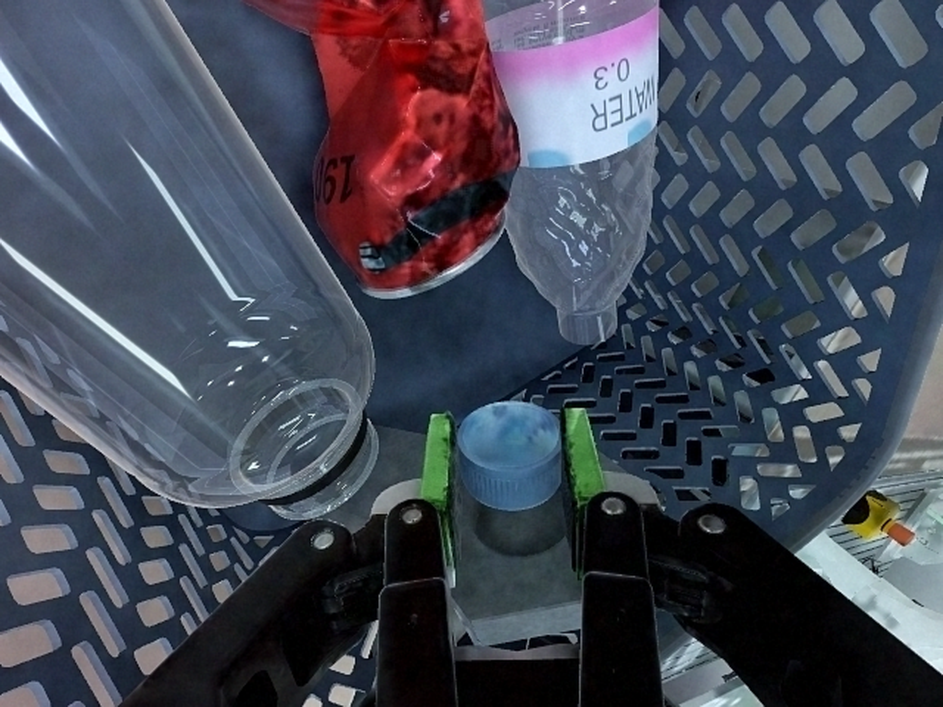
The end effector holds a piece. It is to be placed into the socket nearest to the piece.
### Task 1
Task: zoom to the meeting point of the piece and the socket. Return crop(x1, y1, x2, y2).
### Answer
crop(420, 360, 640, 580)
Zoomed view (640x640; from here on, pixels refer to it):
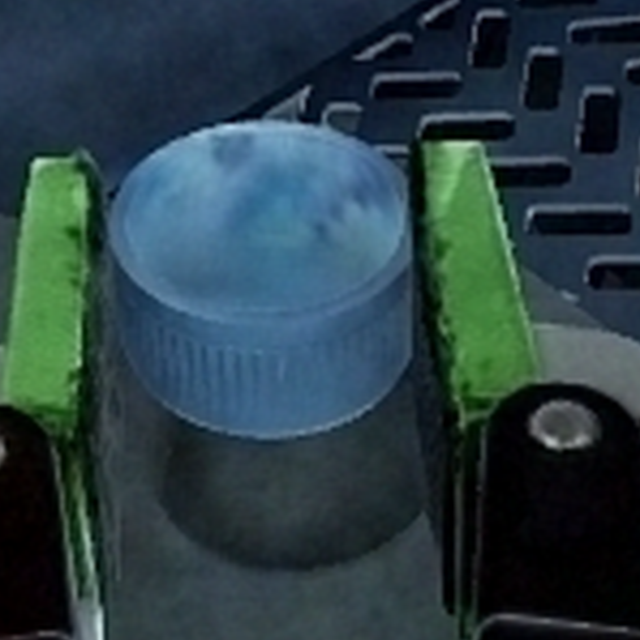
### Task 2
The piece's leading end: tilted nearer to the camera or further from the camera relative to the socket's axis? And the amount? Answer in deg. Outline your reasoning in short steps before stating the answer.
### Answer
Leading end at [268, 334]
10 mm back along its center line: [265, 262]
If it were straight, that would be at [251, 271]
The difference has a component of 6.0 px further from the camera
At about 7.59 px/mm, that's 6.0 / 7.59 = 0.8 mm
Its tail end leans asin(0.8 / 10) = 5° that way, so its leading end points nearer to the camera
Answer: nearer, 5 degrees
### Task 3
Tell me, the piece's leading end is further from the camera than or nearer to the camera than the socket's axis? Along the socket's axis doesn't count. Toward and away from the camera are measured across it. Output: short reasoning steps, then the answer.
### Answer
Leading end at [268, 334], socket at [297, 428]
Gap along the axis ≈ 19.8 mm
Pushed straight in, it lands at [299, 446]
Its miss has a component of 18.4 px nearer to the camera
Scale that way ≈ 7.57 px/mm
Offset = 18.4 / 7.57 = 2.4 mm
Answer: nearer
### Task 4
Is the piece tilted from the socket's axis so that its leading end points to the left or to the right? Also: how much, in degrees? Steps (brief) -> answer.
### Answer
Leading end at [268, 334]
10 mm back along its center line: [265, 262]
If it were straight, that would be at [251, 271]
The difference has a component of 16.7 px to the right
At about 10.06 px/mm, that's 16.7 / 10.06 = 1.7 mm
Its tail end leans asin(1.7 / 10) = 10° that way, so its leading end points to the left
Answer: left, 10 degrees
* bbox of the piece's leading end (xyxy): [125, 239, 412, 446]
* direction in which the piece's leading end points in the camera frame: [0.07, 0.84, 0.54]
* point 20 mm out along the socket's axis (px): [266, 314]
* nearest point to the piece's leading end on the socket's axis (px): [266, 316]
